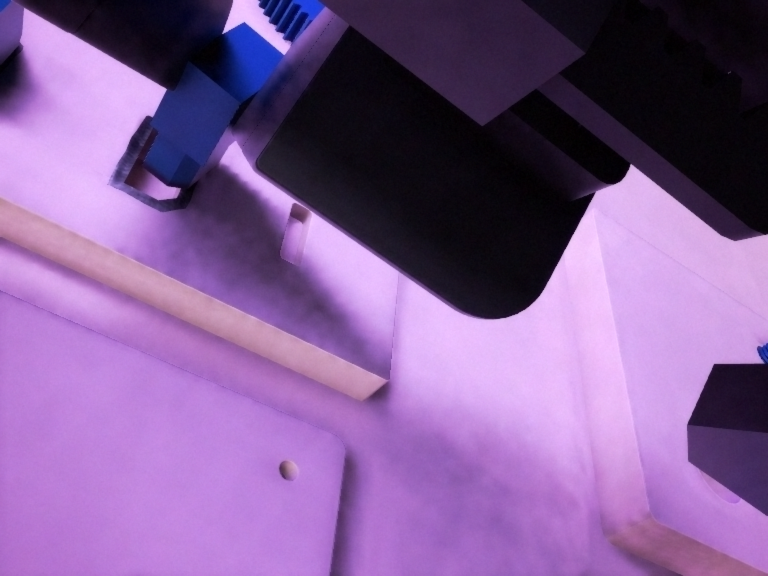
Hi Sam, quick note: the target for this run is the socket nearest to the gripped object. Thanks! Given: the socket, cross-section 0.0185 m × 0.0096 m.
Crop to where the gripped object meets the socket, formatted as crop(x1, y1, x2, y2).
crop(50, 30, 290, 270)
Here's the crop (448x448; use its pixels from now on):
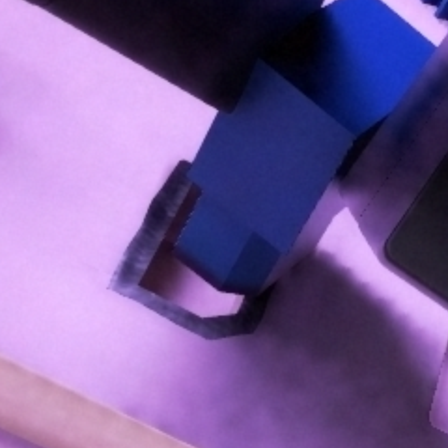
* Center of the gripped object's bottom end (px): [253, 244]
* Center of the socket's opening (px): [211, 252]
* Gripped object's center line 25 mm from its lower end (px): [357, 59]
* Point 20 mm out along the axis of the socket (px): [290, 110]
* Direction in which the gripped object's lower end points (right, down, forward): [-0.55, 0.56, 0.62]
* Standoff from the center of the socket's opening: 3 mm
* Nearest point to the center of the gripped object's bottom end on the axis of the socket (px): [220, 235]
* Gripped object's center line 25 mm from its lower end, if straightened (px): [360, 62]
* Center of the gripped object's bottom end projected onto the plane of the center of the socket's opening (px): [243, 261]
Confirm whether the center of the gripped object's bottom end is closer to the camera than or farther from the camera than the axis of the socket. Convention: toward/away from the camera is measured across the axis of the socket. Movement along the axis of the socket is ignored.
Farther
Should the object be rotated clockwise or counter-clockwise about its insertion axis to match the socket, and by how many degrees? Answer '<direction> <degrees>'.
counter-clockwise 17.5
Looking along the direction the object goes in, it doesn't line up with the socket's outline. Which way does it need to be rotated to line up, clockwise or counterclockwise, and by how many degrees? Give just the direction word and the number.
counterclockwise 17.5
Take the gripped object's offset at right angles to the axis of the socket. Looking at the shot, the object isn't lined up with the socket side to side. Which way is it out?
Right
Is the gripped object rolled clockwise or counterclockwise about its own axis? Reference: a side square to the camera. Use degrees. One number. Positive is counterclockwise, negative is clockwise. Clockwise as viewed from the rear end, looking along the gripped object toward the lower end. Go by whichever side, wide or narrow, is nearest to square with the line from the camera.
-14.2
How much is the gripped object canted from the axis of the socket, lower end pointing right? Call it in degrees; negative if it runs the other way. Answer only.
0.6
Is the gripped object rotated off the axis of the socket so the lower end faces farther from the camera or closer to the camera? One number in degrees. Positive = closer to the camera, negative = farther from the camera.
0.5
